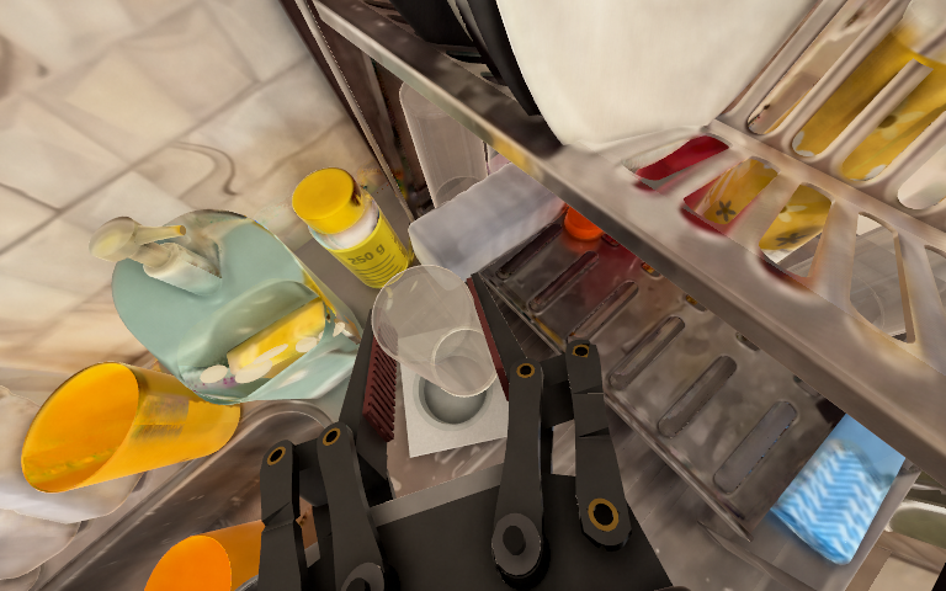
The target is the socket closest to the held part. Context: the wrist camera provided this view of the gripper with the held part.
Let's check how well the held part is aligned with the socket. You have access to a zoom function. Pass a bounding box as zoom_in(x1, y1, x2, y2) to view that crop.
zoom_in(380, 260, 600, 480)
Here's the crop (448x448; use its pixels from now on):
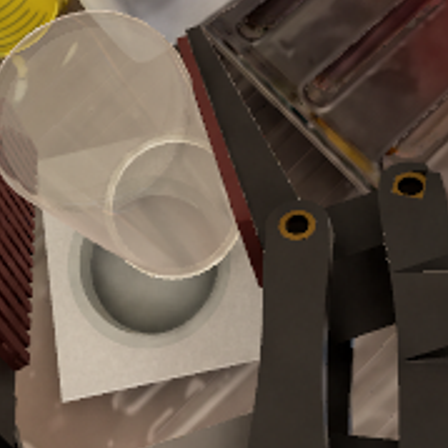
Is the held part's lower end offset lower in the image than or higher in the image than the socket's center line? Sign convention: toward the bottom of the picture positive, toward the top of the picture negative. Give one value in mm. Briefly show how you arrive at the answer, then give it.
Leading end at (174, 203), socket at (148, 257)
Gap along the axis ≈ 31.3 mm
Pushed straight in, it lands at (184, 215)
Its miss has a component of 41.9 px toward the top of the picture
Scale that way ≈ 2.2 px/mm
Offset = 41.9 / 2.2 = 19.0 mm
Answer: -19.0
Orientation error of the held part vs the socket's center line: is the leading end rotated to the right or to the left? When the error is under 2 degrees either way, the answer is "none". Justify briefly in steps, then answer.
Leading end at (174, 203)
50 mm back along its center line: (150, 177)
If it were straight, that would be at (153, 178)
The difference has a component of 2.9 px to the left
At about 2.82 px/mm, that's 2.9 / 2.82 = 1.0 mm
Its rear end leans asin(1.0 / 50) = 1° that way, so its leading end points to the right
Answer: none
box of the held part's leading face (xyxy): [105, 135, 245, 278]
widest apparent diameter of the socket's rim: 149 px
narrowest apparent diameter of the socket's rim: 139 px
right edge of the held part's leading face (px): (245, 202)
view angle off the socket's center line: 12 degrees
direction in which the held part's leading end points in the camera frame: [0.14, 0.38, 0.91]
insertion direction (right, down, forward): [0.12, 0.37, 0.92]
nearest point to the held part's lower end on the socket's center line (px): (134, 250)
